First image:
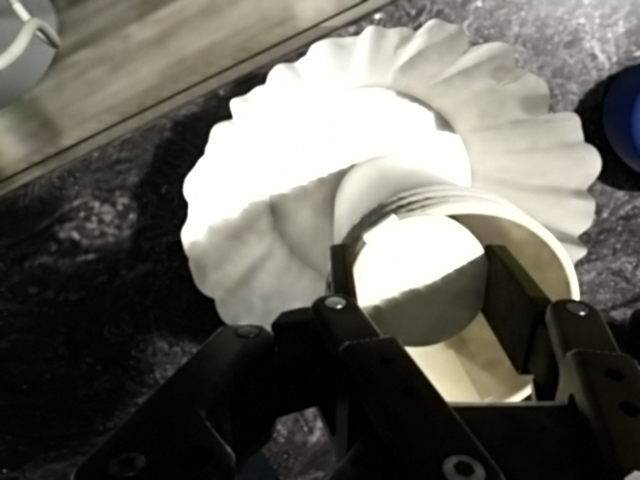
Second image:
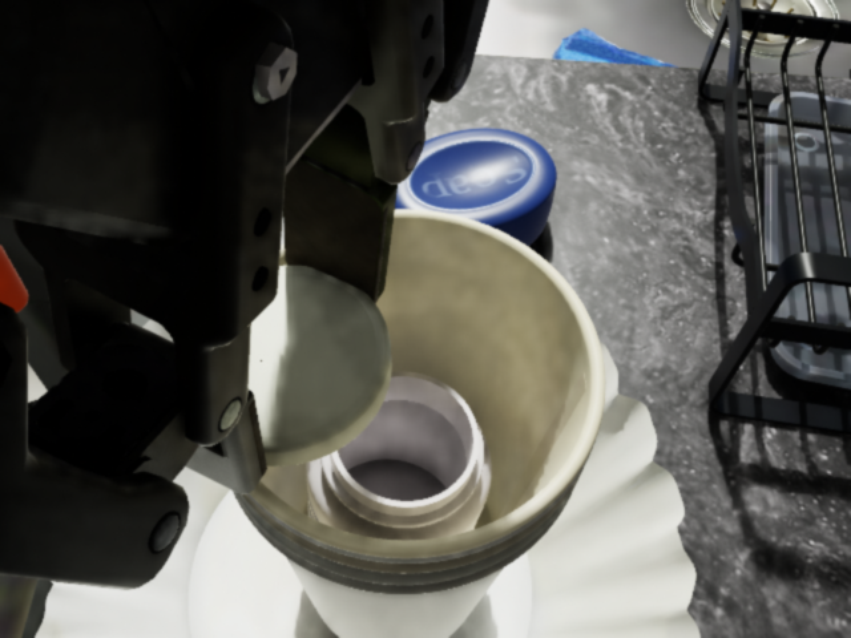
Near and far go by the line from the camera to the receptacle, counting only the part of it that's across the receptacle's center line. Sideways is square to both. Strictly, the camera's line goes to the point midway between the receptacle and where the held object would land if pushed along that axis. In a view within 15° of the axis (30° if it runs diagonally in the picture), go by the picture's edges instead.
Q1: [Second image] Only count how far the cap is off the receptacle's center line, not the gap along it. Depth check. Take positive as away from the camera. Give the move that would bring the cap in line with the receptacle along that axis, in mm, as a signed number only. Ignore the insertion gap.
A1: +2.4
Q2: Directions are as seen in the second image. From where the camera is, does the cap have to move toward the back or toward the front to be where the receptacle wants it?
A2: back
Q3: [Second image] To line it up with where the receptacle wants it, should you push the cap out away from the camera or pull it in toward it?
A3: Push out
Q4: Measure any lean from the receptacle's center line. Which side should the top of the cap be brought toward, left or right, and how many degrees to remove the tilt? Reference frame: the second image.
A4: Right, 3°
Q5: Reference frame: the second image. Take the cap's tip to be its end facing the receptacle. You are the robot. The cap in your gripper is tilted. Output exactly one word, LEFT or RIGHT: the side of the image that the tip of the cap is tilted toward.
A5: RIGHT
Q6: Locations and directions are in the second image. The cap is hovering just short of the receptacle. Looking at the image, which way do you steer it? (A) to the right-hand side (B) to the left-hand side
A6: A
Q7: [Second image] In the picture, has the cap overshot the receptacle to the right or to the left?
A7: It has overshot to the left.
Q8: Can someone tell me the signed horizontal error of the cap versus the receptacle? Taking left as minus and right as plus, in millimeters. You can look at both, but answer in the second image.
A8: -25.2 mm
